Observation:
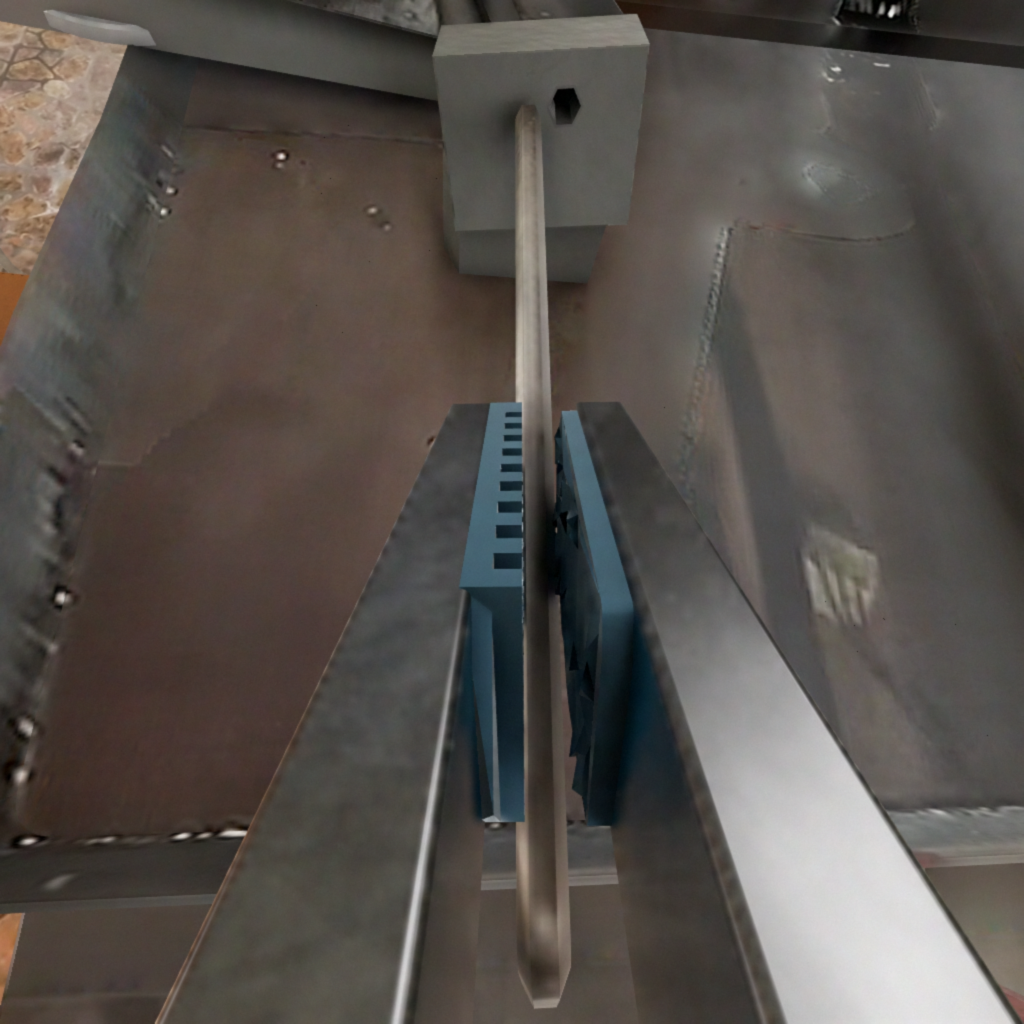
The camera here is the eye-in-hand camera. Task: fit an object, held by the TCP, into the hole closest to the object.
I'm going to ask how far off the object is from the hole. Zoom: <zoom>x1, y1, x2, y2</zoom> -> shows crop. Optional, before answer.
<zoom>420, 40, 610, 230</zoom>
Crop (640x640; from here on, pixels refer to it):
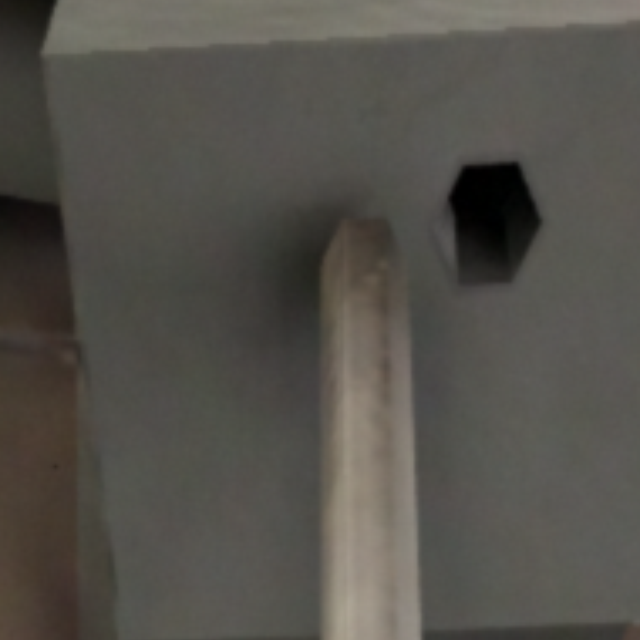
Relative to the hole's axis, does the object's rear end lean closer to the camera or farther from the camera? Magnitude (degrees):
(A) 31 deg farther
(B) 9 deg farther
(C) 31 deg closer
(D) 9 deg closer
B
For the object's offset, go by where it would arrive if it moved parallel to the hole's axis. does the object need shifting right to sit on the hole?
yes
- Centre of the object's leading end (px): (364, 261)
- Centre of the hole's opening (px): (488, 225)
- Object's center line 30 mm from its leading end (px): (369, 560)
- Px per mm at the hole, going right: 15.3
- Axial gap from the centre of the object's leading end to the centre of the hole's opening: 4.1 mm
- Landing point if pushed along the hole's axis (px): (363, 238)
